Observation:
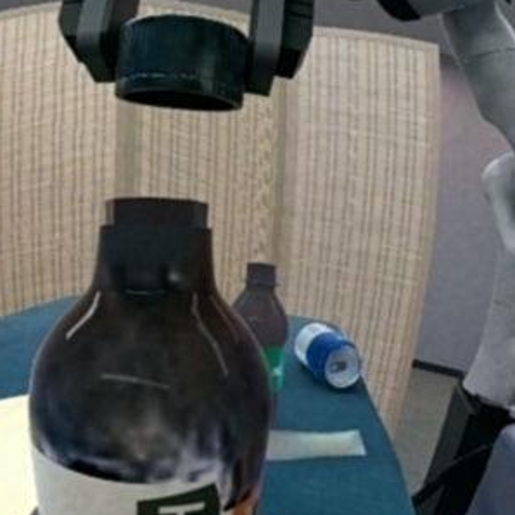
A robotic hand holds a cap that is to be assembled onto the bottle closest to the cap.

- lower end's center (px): x=178, y=101
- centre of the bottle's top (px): x=157, y=200
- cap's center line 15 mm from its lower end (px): x=183, y=45
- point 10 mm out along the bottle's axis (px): x=158, y=161
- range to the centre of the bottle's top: 11.1 cm
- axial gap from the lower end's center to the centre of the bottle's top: 26 mm
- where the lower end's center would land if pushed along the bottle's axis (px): x=174, y=201
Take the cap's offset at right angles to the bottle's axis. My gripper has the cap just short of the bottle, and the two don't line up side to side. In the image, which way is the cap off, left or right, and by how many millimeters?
Right, 4 mm
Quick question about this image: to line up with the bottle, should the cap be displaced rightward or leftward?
It should be displaced leftward.
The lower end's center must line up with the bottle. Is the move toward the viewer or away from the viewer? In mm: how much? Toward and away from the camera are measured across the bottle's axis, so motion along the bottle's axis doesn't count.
Unclear from this view: probably between 9 mm toward and 15 mm away. A closer look or another angle would help.
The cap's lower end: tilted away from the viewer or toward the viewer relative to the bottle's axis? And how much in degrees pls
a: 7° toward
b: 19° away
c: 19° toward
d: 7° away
d
